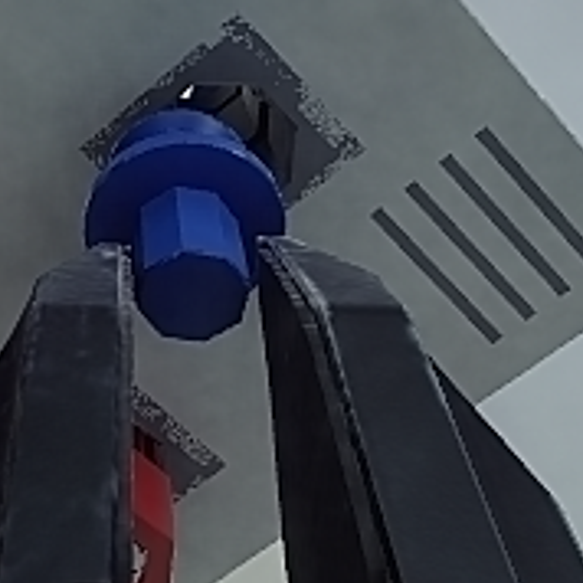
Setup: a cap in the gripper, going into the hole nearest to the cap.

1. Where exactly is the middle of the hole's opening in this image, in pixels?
(217, 150)
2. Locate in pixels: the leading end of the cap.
(177, 166)
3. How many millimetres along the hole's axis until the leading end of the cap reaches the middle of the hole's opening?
8 mm
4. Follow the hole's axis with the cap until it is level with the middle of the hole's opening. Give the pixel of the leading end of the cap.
(172, 141)
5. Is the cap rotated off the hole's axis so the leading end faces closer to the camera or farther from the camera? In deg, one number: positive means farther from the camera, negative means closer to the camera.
-1.5
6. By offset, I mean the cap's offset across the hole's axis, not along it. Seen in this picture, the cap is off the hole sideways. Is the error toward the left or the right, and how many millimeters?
Toward the left, 6 mm
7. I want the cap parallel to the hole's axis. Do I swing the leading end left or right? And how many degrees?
1.3° left
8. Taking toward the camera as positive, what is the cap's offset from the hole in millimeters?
3 mm
